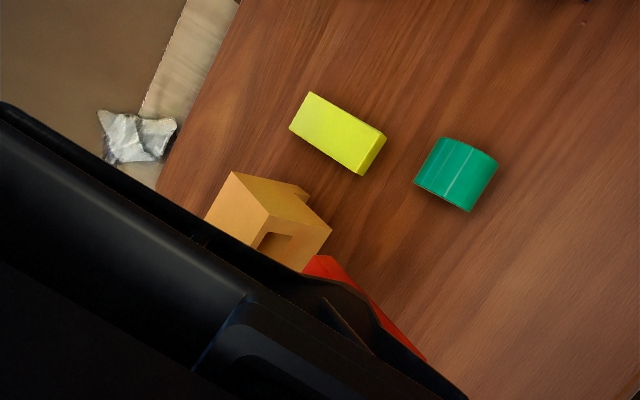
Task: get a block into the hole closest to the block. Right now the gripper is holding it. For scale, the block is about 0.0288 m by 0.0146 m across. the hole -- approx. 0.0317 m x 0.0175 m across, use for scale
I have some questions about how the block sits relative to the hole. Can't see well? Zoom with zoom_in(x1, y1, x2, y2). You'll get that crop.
zoom_in(200, 140, 390, 330)
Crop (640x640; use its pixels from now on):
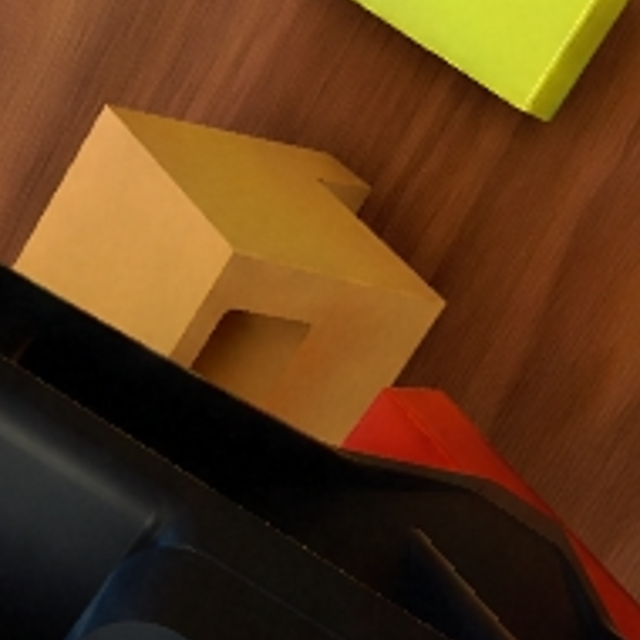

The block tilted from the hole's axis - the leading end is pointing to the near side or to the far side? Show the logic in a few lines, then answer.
If it were straight, the block would be seen about 59° from end-on
It's seen about 65° from end-on
Its back end leans 65 - 59 = 6° to the far side, so its leading end points to the near side
Answer: Near side

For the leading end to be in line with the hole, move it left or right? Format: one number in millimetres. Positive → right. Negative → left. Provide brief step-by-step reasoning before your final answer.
Leading end at [356, 459], hole at [217, 403]
Gap along the axis ≈ 17.3 mm
Pushed straight in, it lands at [294, 383]
Its miss has a component of 72.2 px right
Scale that way ≈ 6.84 px/mm
Offset = 72.2 / 6.84 = 10.6 mm
Answer: -10.6

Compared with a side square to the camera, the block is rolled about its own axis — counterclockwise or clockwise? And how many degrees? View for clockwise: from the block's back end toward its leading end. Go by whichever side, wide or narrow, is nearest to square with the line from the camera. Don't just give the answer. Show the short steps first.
Across its leading end, its midline runs from [303, 532] to [412, 383]
Square to the camera, that would run from [278, 527] to [432, 394]
So it's rolled about 29° counterclockwise
Answer: 29° counterclockwise

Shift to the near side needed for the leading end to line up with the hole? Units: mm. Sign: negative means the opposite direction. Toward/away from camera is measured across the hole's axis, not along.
8.3

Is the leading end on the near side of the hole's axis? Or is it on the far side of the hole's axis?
Far side

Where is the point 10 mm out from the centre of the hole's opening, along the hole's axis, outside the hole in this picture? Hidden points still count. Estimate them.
[251, 448]

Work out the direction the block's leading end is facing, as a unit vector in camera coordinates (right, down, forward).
[-0.60, -0.58, 0.55]

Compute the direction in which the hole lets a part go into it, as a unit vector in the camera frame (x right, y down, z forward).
[-0.58, -0.52, 0.63]

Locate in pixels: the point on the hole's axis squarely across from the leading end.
[277, 484]
